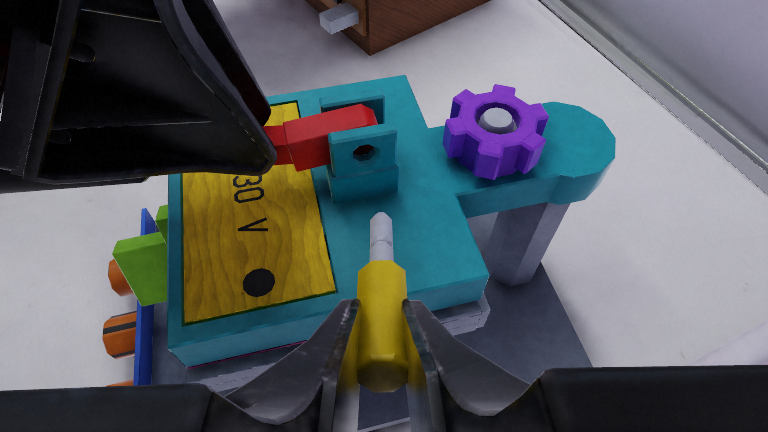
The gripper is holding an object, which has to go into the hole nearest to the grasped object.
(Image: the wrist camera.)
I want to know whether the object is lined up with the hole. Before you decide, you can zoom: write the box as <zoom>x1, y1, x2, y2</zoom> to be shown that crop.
<zoom>270, 90, 460, 280</zoom>
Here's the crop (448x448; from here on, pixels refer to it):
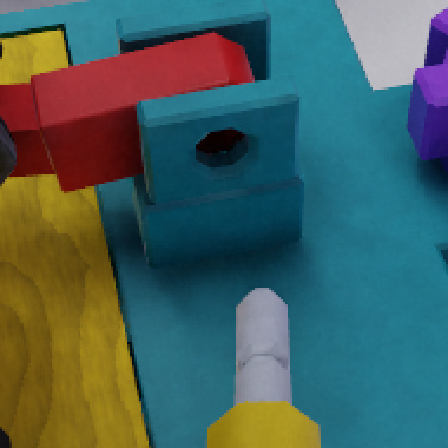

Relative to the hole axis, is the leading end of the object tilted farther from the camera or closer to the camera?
farther

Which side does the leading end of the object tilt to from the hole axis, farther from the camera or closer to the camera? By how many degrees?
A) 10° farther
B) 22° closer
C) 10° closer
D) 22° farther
D

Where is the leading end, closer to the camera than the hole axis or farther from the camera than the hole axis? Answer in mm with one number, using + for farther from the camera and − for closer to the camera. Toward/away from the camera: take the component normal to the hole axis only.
-0.9

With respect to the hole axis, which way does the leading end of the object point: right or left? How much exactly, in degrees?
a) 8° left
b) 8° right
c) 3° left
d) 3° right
b

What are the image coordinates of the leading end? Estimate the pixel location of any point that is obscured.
(262, 300)

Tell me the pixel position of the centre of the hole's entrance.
(224, 153)

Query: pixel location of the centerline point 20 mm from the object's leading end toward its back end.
(263, 377)

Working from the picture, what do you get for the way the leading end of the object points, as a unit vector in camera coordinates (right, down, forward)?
[-0.01, -0.56, 0.83]

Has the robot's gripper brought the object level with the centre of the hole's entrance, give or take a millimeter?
no

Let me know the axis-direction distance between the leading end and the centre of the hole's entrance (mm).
33.1

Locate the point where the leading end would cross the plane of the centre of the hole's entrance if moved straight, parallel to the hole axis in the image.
(220, 151)

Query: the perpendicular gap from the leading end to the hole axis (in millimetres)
1.0
